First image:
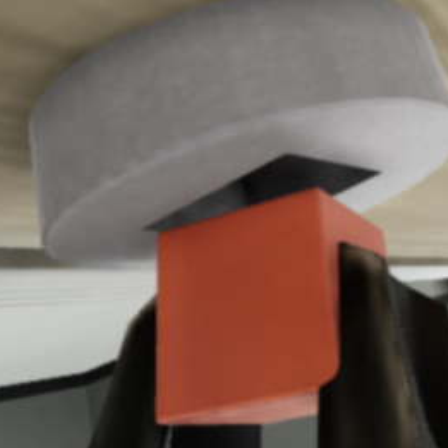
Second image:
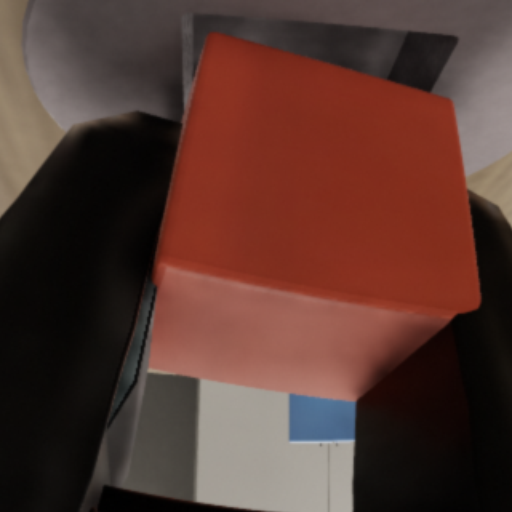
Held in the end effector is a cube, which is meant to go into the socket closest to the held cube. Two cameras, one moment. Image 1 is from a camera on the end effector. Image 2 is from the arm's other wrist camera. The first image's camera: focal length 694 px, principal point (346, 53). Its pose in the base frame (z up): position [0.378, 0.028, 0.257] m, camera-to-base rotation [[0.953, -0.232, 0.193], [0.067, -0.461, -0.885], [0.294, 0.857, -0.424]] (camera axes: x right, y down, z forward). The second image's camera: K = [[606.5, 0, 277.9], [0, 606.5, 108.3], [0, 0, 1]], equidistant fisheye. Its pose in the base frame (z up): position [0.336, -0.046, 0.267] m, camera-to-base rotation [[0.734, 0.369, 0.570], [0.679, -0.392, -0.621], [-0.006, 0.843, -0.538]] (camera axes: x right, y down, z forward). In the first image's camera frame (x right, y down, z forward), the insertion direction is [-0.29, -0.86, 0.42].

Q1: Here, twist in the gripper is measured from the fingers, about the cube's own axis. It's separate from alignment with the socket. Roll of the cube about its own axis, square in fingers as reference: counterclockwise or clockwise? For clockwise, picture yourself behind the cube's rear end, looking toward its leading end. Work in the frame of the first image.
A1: Clockwise
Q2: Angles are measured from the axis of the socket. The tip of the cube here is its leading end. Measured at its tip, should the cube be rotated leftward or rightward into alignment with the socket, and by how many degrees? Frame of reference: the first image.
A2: Leftward, 9°
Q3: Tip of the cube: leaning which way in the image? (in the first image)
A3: Right
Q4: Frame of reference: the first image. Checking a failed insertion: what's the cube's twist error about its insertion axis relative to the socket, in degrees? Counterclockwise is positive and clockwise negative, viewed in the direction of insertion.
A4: -10°
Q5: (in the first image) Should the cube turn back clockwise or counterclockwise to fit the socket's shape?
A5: counterclockwise
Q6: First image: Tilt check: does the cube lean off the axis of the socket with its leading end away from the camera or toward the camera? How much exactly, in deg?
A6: Away, 5 deg
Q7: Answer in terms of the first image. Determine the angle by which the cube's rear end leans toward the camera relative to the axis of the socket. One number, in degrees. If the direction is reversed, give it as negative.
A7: 5
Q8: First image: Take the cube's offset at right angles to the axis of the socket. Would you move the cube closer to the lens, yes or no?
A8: Yes
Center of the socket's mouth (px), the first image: (268, 199)
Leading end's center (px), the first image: (276, 230)
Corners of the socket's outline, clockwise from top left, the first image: (138, 230), (286, 153), (383, 172), (254, 233)
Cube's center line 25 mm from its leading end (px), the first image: (290, 388)
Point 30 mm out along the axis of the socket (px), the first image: (315, 381)
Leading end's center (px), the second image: (297, 141)
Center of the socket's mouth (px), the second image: (305, 100)
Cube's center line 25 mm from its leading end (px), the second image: (284, 327)
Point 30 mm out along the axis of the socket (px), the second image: (309, 335)
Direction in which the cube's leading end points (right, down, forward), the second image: [0.07, -0.73, 0.68]
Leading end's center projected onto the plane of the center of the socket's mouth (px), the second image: (296, 106)
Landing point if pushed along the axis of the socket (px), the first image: (269, 202)
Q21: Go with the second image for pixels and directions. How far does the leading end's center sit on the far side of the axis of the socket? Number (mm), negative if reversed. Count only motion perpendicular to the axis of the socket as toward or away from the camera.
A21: 1.3
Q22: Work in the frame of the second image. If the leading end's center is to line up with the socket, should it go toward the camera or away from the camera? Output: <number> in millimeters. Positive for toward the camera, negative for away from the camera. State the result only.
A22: 1.3
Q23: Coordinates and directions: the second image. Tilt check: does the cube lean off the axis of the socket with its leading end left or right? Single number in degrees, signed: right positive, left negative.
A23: 3
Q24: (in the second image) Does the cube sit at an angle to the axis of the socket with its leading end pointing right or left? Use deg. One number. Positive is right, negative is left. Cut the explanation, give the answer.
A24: 3
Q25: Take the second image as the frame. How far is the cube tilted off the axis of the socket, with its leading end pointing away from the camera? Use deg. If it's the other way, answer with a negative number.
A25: 10
